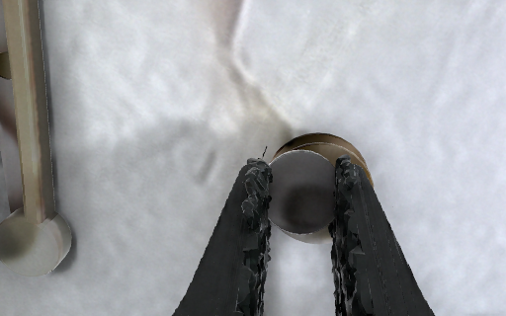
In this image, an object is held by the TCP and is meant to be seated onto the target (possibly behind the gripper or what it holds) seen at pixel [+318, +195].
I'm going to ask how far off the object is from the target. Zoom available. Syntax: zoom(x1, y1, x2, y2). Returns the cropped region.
zoom(150, 60, 400, 310)
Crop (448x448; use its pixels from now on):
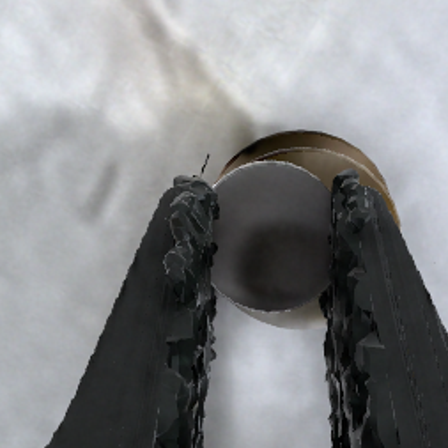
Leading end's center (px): (269, 233)
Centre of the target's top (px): (302, 243)
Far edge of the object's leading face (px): (275, 305)
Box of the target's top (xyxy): [204, 149, 401, 330]
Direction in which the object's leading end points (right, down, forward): [0.08, -0.08, 0.99]
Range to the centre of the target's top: 11.0 cm
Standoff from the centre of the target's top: 3.6 mm
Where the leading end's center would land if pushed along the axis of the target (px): (268, 221)
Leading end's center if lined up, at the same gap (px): (303, 255)
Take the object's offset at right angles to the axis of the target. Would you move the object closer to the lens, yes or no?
No
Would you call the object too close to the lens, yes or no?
Yes
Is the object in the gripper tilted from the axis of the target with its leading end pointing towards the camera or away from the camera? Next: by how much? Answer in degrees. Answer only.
Away, 14°
